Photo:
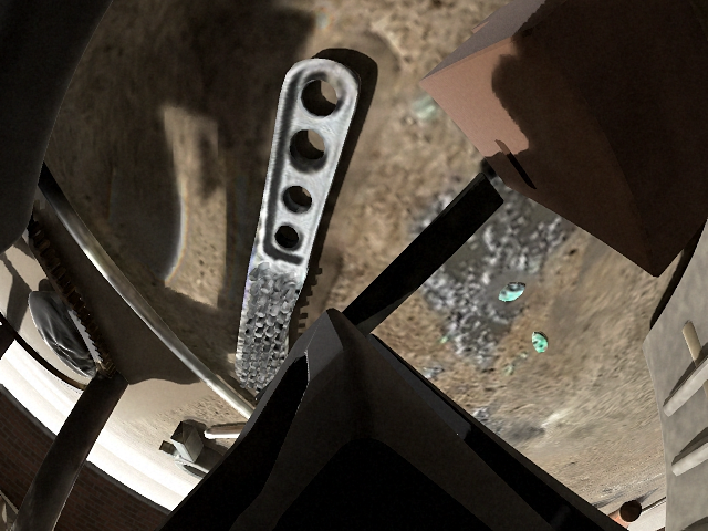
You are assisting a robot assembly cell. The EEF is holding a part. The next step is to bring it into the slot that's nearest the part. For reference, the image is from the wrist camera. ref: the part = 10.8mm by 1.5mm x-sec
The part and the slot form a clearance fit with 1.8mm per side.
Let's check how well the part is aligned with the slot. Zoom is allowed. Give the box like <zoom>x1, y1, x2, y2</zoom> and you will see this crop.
<zoom>310, 20, 570, 280</zoom>
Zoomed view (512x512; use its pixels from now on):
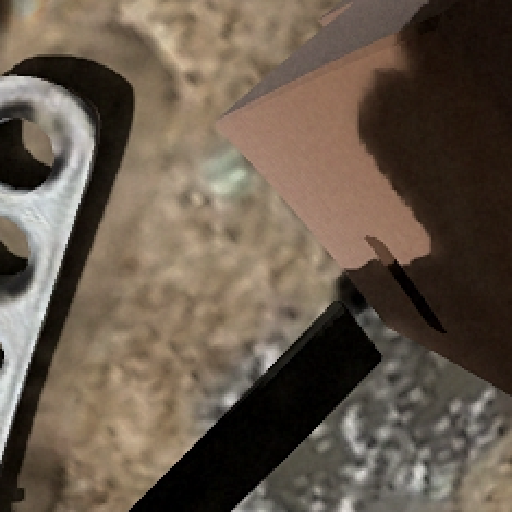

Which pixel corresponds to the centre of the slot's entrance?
[407, 285]

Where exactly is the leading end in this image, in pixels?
[361, 328]

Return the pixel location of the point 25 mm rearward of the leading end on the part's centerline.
[210, 483]

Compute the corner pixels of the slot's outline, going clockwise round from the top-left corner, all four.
[361, 234], [380, 238], [449, 336], [429, 326]

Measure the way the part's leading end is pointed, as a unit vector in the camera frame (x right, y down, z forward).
[0.66, -0.69, -0.29]

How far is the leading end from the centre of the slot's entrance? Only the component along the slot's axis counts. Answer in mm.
8 mm

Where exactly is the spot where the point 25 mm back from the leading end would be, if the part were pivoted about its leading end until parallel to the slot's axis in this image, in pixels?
[201, 473]

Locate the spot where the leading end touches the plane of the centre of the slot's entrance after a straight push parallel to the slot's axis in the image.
[407, 285]

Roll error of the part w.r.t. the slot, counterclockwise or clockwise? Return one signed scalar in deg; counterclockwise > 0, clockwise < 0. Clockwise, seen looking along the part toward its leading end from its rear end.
-16

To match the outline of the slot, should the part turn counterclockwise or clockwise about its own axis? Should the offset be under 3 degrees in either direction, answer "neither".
Counterclockwise

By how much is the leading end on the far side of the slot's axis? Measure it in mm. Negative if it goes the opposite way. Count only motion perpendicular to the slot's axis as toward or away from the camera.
0

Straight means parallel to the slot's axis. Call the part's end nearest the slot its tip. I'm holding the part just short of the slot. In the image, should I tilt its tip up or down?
Down

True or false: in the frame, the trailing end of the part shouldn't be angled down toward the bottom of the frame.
True
